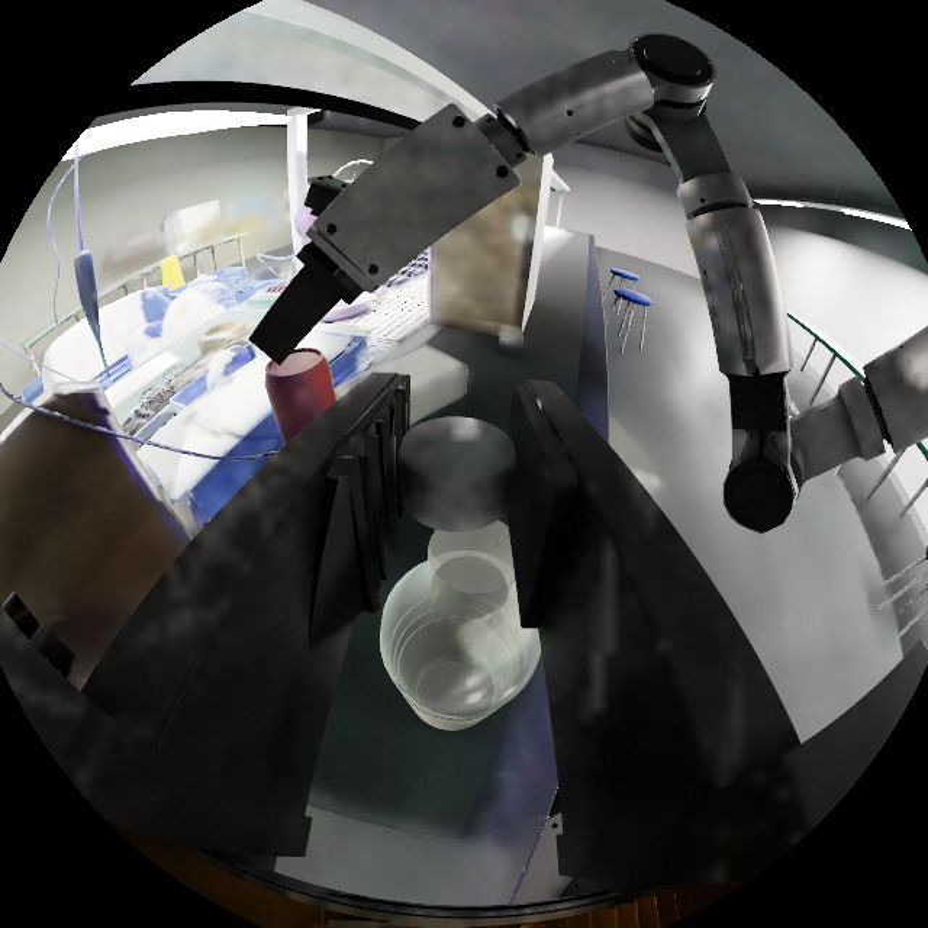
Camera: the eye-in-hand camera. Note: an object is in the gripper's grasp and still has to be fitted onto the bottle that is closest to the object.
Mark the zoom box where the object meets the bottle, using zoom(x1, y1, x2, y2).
zoom(340, 410, 570, 640)
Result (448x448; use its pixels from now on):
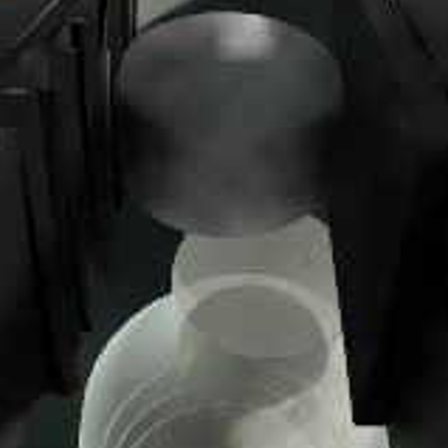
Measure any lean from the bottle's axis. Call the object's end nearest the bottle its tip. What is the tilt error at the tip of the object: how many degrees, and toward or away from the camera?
7.4° toward the camera
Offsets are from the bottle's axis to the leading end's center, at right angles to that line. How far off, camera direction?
9.1 mm too far from the camera.
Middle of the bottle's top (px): (264, 274)
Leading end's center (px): (225, 165)
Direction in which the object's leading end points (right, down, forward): [-0.05, 0.80, 0.60]
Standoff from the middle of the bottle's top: 8.6 mm
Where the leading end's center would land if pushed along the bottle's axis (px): (222, 209)
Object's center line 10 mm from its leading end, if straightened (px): (229, 103)
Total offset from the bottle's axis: 10.9 mm
